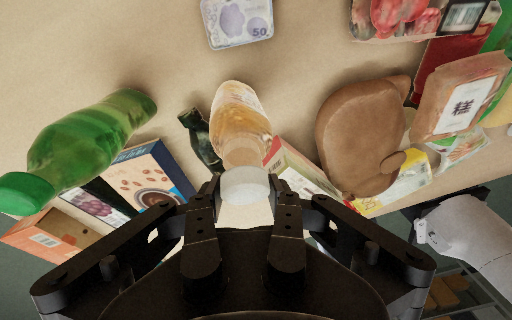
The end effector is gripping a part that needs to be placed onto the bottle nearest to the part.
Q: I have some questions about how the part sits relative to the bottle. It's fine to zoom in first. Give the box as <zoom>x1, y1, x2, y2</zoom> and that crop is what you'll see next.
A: <zoom>180, 120, 280, 220</zoom>
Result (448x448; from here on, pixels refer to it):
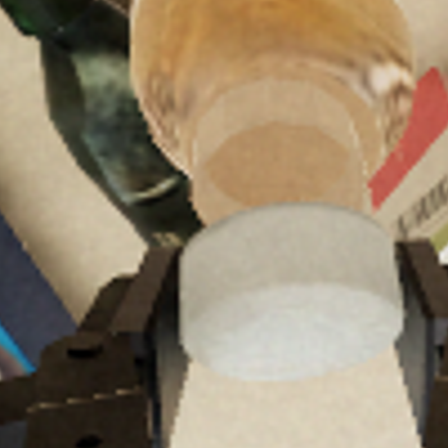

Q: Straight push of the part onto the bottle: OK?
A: No. Swing the part's back end 20.5° toward the viewer, pivoting on its leading end. Move the part 8 mm toward the viewer. Then guide it straight on.
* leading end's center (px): (287, 256)
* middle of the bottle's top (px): (280, 190)
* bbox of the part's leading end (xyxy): [180, 199, 391, 303]
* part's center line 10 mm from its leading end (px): (291, 305)
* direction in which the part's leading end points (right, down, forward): [-0.12, -0.83, 0.55]
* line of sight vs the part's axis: 61.4°
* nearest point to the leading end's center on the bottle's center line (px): (282, 220)
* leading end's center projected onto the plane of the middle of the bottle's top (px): (284, 225)
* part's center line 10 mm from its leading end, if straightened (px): (290, 293)
